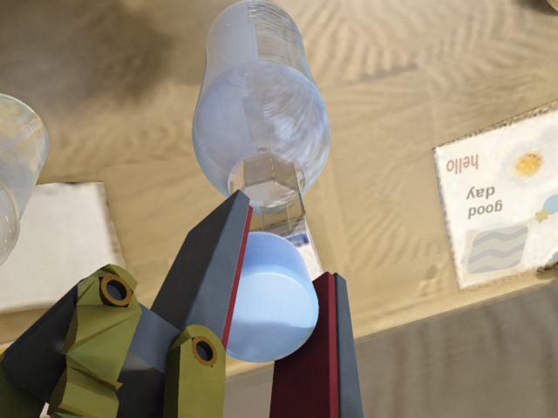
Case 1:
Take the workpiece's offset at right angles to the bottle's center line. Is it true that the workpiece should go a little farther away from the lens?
No
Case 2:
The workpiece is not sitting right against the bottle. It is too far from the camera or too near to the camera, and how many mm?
Too far from the camera, by 5.3 mm.
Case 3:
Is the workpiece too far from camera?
Yes
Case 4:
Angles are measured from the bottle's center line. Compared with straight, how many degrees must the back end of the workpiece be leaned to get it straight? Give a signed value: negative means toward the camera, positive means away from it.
+10.3°
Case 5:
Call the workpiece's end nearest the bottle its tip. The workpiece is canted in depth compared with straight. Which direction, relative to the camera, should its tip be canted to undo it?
Toward the camera
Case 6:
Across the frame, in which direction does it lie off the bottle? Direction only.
left
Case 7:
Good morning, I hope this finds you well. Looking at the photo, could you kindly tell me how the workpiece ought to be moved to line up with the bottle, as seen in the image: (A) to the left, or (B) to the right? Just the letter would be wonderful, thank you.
B
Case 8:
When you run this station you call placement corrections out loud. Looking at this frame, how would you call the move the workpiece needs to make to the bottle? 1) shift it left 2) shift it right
2
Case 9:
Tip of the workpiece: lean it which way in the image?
Right
